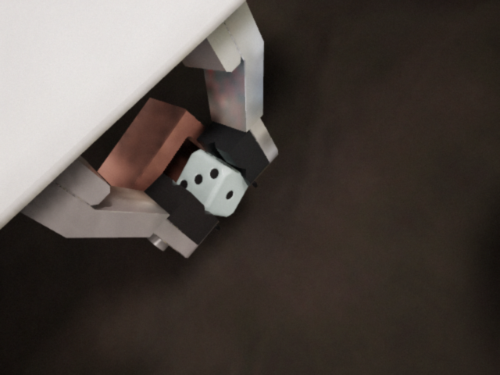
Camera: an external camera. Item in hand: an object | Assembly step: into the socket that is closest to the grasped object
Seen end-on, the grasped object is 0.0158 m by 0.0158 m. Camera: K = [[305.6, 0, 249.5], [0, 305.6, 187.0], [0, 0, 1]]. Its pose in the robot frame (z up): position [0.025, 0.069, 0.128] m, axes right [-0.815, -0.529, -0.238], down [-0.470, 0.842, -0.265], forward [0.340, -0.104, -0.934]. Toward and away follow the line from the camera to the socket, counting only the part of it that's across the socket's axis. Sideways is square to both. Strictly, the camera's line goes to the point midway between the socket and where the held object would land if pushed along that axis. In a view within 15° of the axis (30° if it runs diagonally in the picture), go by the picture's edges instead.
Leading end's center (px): (197, 172)
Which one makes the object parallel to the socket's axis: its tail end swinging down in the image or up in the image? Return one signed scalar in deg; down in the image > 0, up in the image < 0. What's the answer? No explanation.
-4
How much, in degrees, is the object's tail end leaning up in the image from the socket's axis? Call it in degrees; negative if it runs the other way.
-4
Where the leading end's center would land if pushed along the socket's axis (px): (190, 168)
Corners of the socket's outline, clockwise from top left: (188, 134), (219, 159), (194, 197), (160, 176)
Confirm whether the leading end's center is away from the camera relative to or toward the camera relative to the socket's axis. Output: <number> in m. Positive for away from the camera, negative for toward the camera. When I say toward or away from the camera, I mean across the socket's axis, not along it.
-0.0002
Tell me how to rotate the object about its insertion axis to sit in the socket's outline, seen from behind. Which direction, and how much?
Clockwise, 12 degrees
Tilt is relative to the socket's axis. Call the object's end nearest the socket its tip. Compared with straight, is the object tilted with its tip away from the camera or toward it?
It's tilted with its tip toward the camera.
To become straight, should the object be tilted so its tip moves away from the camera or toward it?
It should be tilted so its tip moves away from the camera.
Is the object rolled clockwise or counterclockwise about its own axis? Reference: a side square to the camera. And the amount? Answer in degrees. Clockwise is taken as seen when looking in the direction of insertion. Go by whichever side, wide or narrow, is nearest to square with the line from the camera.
Counterclockwise, 12°
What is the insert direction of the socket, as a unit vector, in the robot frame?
[0.91, -0.02, -0.40]
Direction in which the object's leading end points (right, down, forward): [-0.72, -0.47, 0.50]
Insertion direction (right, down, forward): [-0.64, -0.34, 0.69]
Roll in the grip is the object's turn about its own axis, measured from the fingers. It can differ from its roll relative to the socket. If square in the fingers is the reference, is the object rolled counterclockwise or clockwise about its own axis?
Counterclockwise
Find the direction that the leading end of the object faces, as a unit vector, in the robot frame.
[0.98, -0.07, -0.17]
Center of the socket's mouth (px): (191, 167)
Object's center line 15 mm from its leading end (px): (228, 194)
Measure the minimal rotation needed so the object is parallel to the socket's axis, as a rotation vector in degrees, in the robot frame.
[1, 14, 3]
